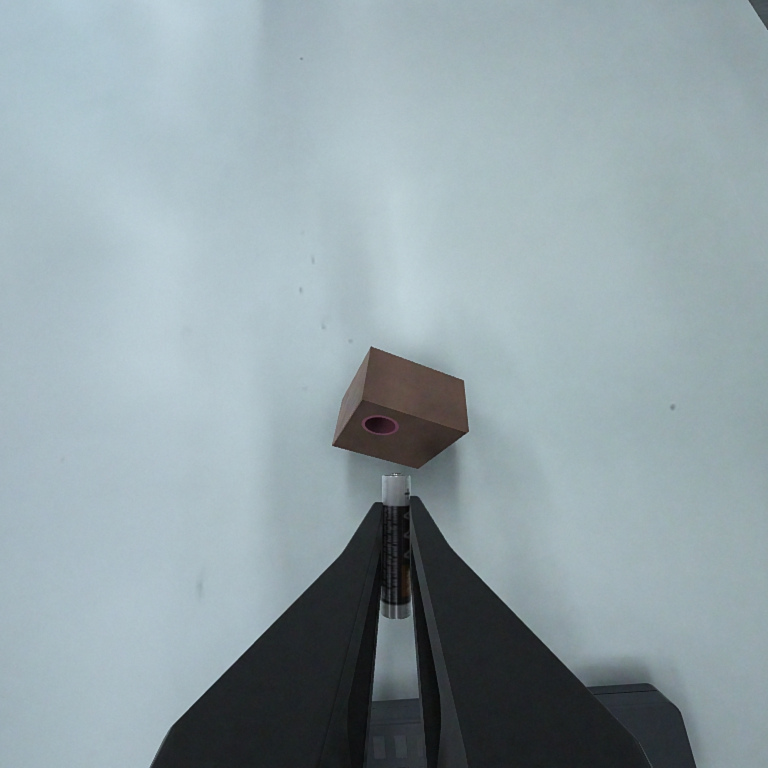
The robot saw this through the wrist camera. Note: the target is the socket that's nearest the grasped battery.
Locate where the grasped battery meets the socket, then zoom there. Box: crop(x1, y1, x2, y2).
crop(310, 390, 540, 620)
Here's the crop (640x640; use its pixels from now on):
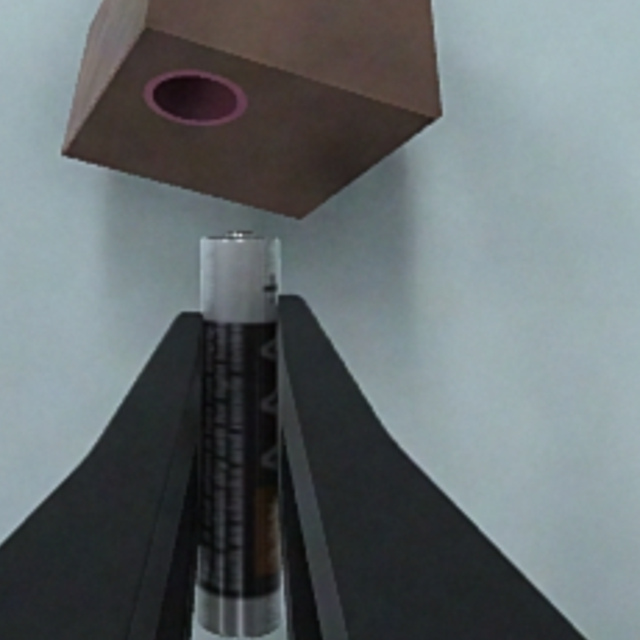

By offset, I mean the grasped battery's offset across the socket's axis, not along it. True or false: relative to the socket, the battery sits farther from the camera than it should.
True

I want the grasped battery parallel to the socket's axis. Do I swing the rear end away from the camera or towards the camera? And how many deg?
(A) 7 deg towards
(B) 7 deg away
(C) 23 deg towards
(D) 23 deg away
C

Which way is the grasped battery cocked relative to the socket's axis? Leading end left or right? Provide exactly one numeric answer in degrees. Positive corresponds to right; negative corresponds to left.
-5
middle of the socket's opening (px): [195, 99]
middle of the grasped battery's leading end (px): [240, 231]
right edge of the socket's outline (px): [238, 103]
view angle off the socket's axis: 59 deg
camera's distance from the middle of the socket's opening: 12.1 cm

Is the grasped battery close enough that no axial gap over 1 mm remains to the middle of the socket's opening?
no
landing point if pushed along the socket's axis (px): [248, 112]
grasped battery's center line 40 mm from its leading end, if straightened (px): [213, 609]
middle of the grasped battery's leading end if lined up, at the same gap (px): [181, 218]
